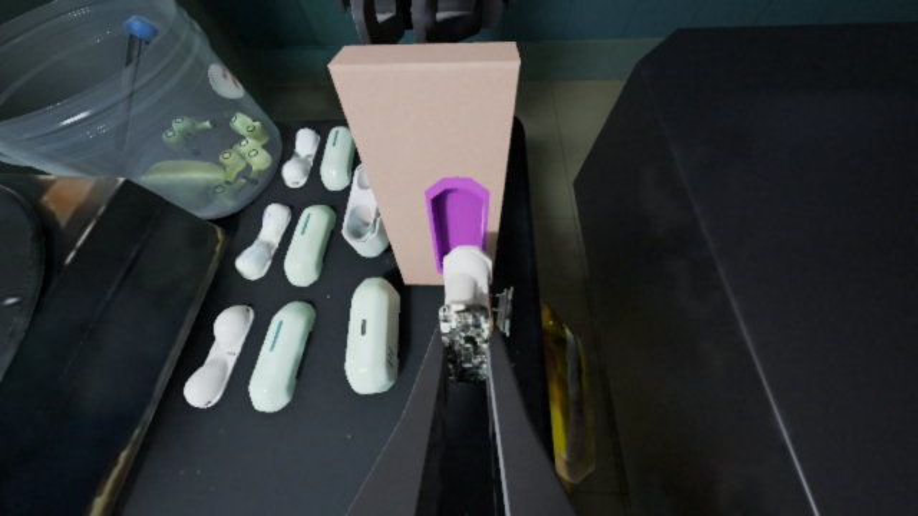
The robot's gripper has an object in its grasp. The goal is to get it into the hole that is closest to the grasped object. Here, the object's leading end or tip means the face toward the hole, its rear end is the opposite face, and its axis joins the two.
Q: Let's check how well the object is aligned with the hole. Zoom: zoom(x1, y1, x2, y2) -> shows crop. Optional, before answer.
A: zoom(300, 90, 610, 400)
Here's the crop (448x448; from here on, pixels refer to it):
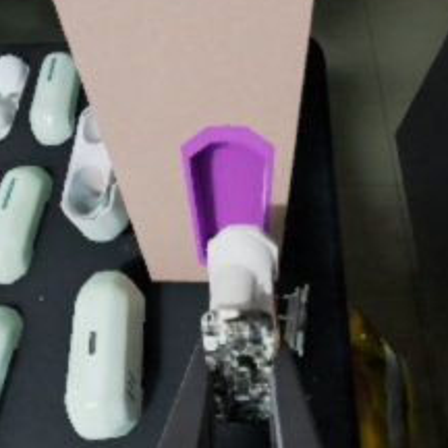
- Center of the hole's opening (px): (230, 215)
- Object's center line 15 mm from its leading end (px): (243, 349)
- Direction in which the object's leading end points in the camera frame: [0.04, -0.61, 0.80]
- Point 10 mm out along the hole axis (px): (229, 239)
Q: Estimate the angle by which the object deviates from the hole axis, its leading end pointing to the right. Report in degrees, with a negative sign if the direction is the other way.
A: +1
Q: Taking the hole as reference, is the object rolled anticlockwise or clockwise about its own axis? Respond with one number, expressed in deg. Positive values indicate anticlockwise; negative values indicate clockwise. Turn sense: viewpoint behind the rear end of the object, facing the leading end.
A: +1
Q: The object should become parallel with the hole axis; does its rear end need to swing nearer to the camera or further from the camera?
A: Further
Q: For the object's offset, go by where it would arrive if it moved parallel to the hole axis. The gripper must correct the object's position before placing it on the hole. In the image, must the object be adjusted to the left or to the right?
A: To the left
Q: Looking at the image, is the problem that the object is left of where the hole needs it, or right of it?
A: It's right of it.
